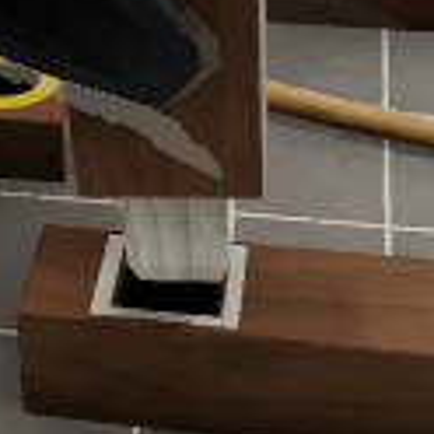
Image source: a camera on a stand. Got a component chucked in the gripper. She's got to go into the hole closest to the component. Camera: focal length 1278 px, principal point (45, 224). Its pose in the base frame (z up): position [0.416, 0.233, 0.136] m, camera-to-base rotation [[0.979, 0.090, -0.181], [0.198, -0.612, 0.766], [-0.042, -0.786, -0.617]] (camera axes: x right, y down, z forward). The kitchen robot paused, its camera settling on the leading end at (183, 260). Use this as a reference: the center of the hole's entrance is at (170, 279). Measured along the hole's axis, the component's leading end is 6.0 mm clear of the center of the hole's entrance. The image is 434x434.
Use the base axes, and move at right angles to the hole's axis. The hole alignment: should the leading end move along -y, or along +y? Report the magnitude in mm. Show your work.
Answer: Move right ≈ -1.5 mm, along [0.99, 0.10, 0.00]
Move farther from the camera ≈ 3.5 mm, along [-0.10, 0.99, 0.00]
y: -1.5 × 0.1 + 3.5 × 0.99 = 3.3 mm
Answer: +y, 3.3 mm
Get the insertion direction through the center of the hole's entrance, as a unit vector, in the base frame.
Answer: [0.00, 0.00, -1.00]
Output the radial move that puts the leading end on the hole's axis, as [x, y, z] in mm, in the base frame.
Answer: [-1.9, 3.4, 0.0]
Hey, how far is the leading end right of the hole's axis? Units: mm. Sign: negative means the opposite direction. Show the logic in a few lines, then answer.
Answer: Leading end at (183, 260), hole at (170, 279)
Gap along the axis ≈ 6.0 mm
Pushed straight in, it lands at (182, 298)
Its miss has a component of 12.2 px right
Scale that way ≈ 8.06 px/mm
Offset = 12.2 / 8.06 = 1.5 mm
Answer: +1.5
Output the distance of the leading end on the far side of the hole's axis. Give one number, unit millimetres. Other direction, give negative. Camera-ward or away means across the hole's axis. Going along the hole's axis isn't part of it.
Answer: -3.5
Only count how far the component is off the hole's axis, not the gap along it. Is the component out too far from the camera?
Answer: No
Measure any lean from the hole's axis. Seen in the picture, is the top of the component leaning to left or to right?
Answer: left
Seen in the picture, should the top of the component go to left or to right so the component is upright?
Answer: right
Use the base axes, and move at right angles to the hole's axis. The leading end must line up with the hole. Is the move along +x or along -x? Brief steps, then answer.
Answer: Move right ≈ -1.5 mm, along [0.99, 0.10, 0.00]
Move farther from the camera ≈ 3.5 mm, along [-0.10, 0.99, 0.00]
x: -1.5 × 0.99 + 3.5 × -0.1 = -1.8 mm
Answer: -x
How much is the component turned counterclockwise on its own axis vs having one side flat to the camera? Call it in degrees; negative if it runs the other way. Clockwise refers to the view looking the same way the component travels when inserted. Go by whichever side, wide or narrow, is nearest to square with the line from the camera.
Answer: -7
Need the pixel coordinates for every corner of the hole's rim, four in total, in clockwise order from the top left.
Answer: (124, 246), (227, 255), (219, 314), (110, 303)
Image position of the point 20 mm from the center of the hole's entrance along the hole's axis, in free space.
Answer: (173, 148)
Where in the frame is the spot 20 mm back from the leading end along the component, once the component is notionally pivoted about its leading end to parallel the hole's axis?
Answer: (187, 122)
